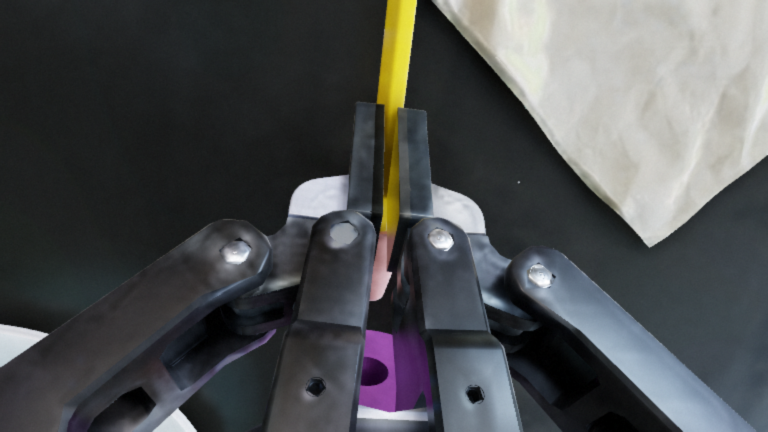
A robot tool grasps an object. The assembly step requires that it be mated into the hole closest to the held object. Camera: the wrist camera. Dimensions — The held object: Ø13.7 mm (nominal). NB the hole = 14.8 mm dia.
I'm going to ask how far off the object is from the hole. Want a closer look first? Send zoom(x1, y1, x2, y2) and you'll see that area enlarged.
zoom(280, 270, 440, 430)
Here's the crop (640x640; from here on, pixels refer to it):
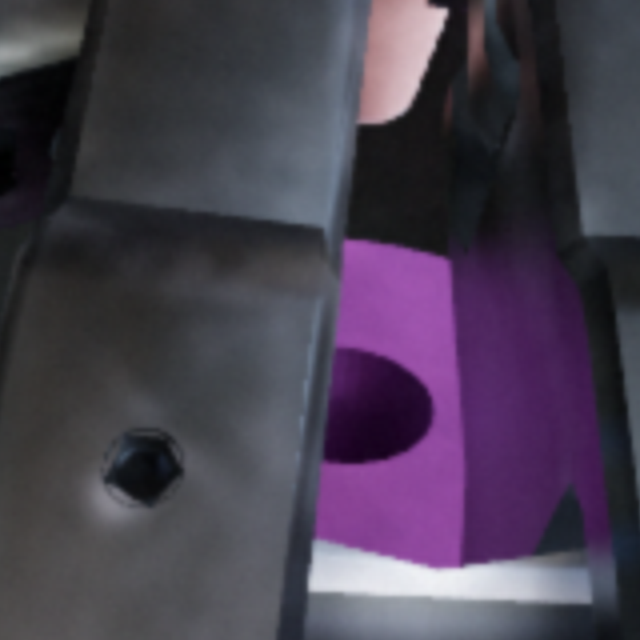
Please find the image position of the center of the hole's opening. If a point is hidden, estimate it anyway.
(340, 402)
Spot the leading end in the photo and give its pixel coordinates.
(352, 109)
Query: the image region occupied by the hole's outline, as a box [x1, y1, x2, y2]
[245, 346, 433, 464]
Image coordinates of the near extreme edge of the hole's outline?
(333, 463)
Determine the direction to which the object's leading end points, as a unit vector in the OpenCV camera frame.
[-0.11, 0.95, 0.30]
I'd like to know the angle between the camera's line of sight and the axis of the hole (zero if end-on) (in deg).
55
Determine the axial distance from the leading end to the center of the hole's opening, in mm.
25
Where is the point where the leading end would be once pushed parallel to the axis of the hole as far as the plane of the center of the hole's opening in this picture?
(319, 399)
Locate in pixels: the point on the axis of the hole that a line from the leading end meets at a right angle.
(373, 112)
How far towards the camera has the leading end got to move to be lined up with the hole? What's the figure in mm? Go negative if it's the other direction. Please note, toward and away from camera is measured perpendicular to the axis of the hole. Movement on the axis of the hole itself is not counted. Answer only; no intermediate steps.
0
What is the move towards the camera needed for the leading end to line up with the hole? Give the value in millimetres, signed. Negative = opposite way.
0
